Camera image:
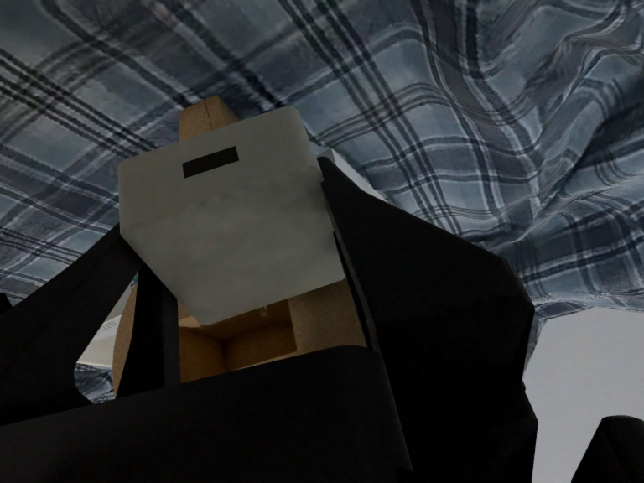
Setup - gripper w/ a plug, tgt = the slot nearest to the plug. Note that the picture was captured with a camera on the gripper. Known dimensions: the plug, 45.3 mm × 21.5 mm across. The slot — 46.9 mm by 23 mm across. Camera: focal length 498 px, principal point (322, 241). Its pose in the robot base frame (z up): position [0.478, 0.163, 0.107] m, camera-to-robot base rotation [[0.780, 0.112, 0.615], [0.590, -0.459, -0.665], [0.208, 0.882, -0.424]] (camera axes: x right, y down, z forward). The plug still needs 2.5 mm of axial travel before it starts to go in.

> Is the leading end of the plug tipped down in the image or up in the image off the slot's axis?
down

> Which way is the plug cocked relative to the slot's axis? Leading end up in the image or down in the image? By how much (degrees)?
down, 16°

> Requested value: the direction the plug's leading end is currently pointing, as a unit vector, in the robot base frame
[0.70, -0.69, 0.19]

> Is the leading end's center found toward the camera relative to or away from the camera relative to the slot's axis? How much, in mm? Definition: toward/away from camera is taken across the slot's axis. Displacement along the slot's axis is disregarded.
toward, 14 mm

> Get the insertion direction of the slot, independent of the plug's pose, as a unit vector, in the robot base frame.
[0.84, -0.54, 0.00]

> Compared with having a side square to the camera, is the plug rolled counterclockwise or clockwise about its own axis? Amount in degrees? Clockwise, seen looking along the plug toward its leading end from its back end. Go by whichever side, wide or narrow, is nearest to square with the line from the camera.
clockwise, 11°

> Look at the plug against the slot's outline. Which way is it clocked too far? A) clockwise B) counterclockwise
B

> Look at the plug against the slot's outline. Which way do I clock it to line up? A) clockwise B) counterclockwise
A

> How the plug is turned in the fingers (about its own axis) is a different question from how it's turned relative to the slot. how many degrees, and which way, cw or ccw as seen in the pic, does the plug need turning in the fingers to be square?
6° cw

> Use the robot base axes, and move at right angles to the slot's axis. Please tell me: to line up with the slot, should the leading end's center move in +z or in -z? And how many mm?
+z, 6 mm

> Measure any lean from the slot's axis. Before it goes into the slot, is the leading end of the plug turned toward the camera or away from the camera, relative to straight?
away

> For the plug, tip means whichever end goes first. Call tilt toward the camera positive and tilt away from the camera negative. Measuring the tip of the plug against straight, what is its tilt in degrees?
-3°
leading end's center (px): (281, 299)
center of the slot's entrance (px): (228, 336)
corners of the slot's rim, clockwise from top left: (167, 324), (284, 284), (297, 351), (172, 388)
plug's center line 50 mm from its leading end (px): (232, 205)
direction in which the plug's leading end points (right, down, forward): [0.18, 0.56, 0.81]
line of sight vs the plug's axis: 32°
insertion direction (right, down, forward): [0.34, 0.34, 0.88]
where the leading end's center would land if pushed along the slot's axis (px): (284, 300)
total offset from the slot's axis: 23 mm
